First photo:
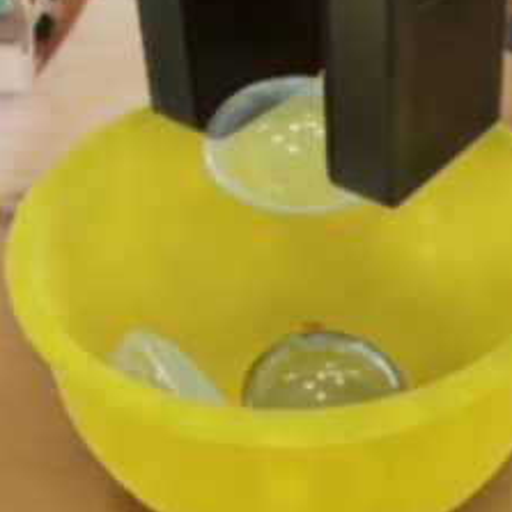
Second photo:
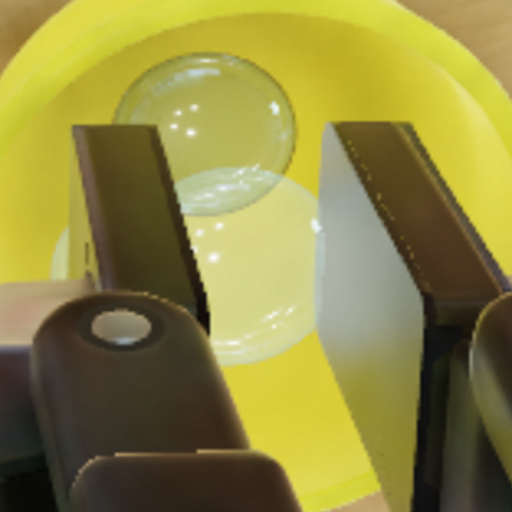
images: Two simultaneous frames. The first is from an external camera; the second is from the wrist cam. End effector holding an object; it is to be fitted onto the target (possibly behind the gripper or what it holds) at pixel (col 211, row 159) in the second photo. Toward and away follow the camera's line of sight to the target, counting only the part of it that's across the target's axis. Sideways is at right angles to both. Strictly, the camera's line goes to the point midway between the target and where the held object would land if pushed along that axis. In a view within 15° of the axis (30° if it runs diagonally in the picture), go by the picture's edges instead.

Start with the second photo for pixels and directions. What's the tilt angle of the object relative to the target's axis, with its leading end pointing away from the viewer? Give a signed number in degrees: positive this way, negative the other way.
-0.1
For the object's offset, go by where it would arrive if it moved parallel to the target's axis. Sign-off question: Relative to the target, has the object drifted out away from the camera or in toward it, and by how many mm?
In toward the camera, 3 mm
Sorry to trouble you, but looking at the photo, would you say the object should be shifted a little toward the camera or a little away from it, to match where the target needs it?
away
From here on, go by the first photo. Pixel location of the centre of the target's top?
(322, 361)
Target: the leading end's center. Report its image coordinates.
(302, 166)
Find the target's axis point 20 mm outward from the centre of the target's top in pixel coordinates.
(313, 226)
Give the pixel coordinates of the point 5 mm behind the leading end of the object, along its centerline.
(299, 126)
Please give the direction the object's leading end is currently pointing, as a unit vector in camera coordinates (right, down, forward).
[-0.06, 0.71, 0.70]
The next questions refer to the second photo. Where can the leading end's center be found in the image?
(226, 254)
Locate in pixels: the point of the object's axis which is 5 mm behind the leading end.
(235, 279)
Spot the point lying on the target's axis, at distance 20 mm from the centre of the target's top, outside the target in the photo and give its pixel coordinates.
(243, 245)
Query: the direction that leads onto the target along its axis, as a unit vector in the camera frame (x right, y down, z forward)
[-0.03, -0.40, 0.92]
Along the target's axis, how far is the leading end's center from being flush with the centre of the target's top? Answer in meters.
0.026 m
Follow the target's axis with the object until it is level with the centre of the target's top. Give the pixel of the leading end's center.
(188, 142)
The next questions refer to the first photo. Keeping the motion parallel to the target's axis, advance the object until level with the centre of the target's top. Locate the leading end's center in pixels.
(314, 343)
